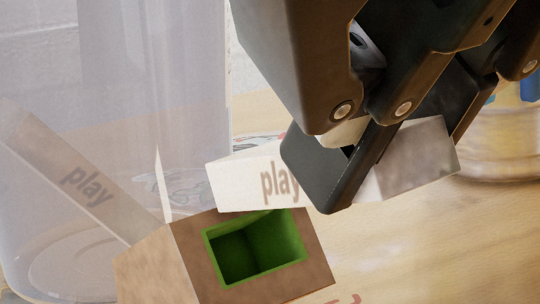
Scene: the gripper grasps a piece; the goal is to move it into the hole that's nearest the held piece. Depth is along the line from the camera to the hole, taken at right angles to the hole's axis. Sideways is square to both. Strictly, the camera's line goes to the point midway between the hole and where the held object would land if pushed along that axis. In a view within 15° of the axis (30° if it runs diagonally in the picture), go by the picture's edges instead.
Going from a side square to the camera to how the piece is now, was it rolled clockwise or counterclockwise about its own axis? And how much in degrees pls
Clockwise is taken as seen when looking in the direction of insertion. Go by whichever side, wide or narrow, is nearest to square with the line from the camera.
counterclockwise, 11.0°

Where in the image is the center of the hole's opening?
(255, 244)

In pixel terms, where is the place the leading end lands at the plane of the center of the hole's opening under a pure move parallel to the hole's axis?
(240, 180)

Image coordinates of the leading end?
(247, 175)

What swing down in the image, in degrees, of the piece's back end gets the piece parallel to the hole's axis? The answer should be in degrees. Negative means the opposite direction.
-13.2

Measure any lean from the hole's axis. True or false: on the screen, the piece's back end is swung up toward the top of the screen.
False

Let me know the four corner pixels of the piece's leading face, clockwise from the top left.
(203, 164), (276, 139), (290, 187), (217, 213)

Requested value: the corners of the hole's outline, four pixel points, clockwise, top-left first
(205, 231), (283, 205), (303, 257), (226, 285)

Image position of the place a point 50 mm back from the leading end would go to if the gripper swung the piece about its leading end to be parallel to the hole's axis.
(335, 118)

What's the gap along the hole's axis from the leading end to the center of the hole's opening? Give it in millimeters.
4.6 mm

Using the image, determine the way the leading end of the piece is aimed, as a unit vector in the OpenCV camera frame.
[-0.52, 0.07, 0.85]

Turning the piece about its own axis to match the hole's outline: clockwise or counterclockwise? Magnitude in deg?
clockwise, 1.3°
